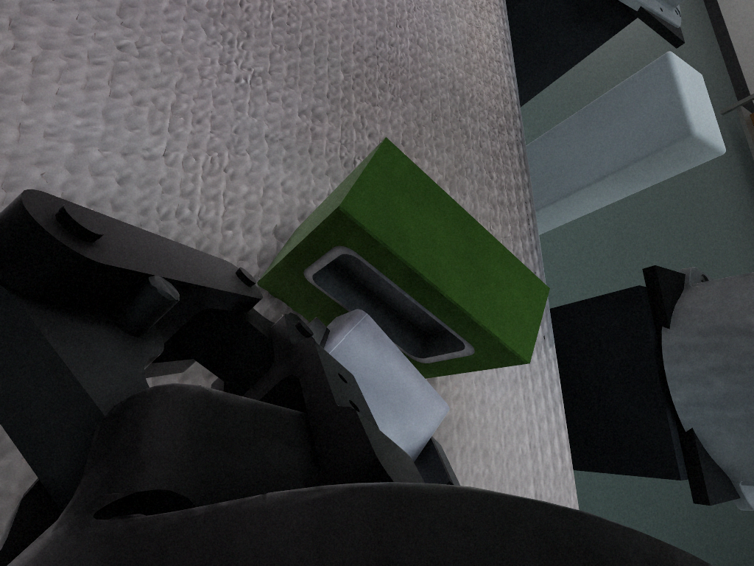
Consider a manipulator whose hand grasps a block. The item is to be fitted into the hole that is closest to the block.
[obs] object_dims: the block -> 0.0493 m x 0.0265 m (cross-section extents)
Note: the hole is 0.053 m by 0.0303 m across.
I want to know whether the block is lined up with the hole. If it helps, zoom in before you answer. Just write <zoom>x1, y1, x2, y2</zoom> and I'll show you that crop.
<zoom>240, 170, 530, 460</zoom>
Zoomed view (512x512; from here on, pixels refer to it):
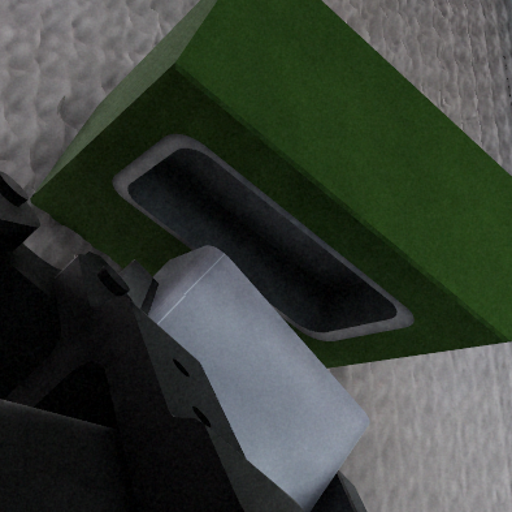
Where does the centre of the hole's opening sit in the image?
[259, 251]
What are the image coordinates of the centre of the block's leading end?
[264, 341]
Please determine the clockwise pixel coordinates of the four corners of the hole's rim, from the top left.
[120, 190], [189, 140], [407, 315], [312, 335]
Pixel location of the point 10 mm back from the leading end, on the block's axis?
[235, 377]
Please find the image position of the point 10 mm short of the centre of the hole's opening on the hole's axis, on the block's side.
[237, 293]
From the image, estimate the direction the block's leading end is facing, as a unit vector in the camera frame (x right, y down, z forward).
[0.61, -0.63, 0.49]
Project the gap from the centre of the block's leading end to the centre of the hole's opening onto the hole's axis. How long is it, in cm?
0.9 cm
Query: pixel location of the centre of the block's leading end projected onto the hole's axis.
[239, 289]
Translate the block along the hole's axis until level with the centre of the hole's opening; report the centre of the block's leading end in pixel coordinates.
[281, 304]
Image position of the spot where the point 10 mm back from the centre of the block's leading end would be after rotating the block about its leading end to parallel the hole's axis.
[245, 383]
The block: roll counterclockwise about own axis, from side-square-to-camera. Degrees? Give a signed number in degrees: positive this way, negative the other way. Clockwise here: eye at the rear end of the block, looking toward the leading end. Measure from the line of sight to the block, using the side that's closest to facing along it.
-19.7
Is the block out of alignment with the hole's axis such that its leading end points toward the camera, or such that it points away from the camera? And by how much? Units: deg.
away, 0.9 degrees
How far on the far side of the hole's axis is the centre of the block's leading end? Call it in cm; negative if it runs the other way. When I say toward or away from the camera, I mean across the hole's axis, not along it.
1.7
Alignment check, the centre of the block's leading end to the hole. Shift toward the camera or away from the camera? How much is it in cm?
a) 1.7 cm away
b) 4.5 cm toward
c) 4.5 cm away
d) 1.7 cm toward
d
